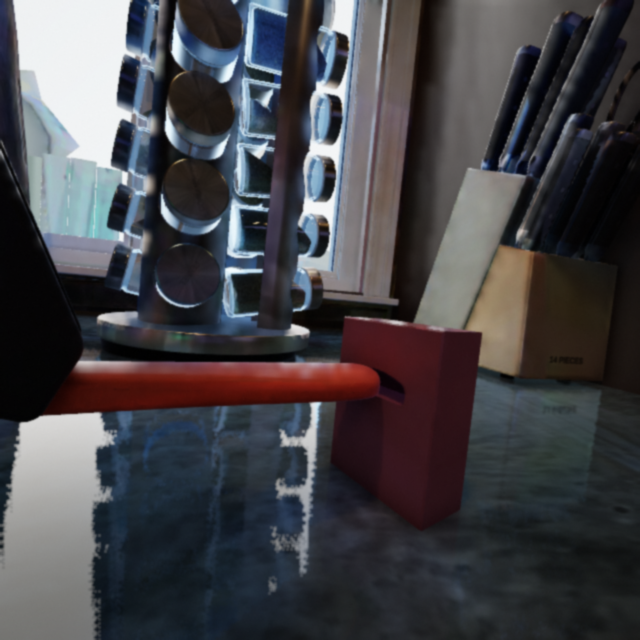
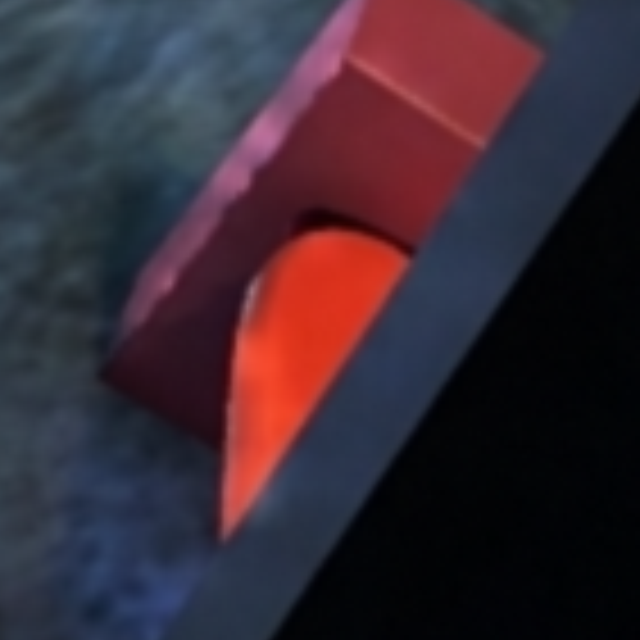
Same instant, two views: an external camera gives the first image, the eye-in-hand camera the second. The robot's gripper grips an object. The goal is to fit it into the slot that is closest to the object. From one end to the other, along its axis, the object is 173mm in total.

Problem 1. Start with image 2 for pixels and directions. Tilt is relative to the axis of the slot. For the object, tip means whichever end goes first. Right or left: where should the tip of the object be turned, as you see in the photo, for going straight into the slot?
right

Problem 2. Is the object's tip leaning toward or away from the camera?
It's leaning away from the camera.

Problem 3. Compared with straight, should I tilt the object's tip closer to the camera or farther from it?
Closer to the camera.

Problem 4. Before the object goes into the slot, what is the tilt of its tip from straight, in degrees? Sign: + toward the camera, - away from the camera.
-2°

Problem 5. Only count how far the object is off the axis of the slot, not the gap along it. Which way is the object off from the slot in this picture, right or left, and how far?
Left, 2 mm

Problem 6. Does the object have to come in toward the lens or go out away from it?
out
